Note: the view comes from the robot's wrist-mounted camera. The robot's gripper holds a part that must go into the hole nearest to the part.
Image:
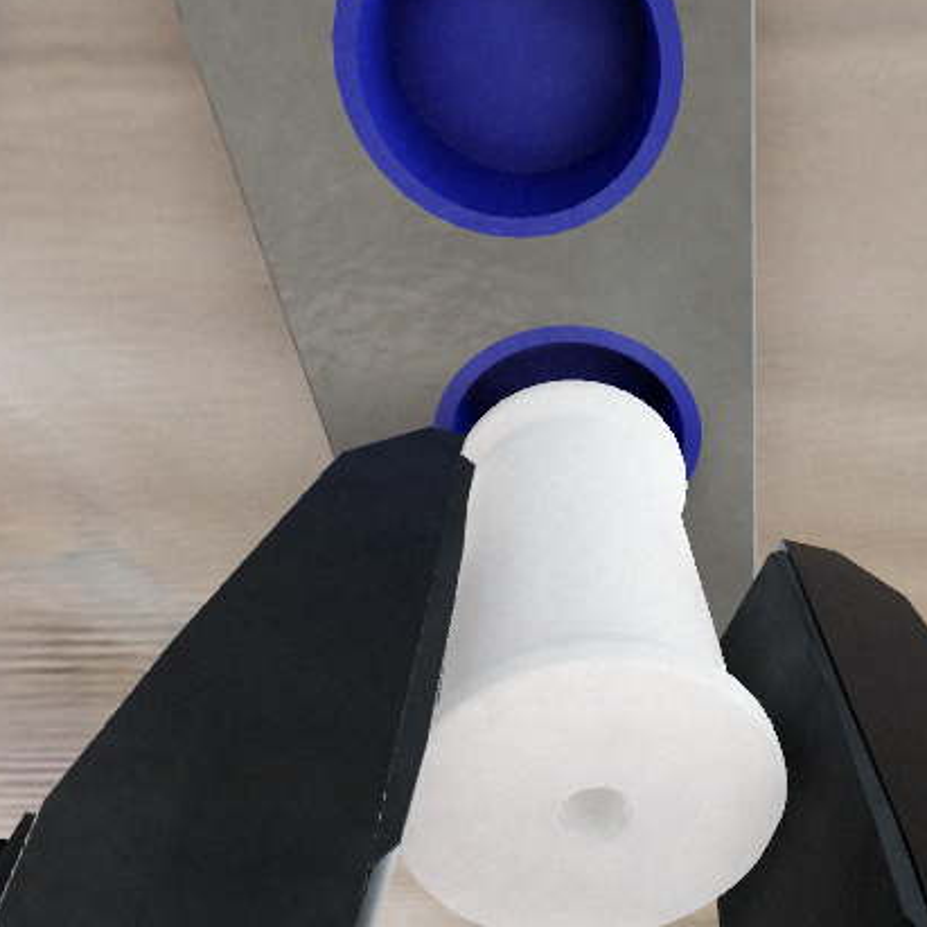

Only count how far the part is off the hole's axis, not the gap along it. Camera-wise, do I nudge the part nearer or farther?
nearer
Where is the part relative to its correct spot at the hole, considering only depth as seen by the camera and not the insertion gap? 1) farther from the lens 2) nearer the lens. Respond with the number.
1
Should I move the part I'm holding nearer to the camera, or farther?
I should move it nearer.
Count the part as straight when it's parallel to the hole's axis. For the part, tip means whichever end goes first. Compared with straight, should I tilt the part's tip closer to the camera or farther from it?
Closer to the camera.
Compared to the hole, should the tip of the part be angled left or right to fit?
Right.
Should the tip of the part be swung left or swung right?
It should be swung right.
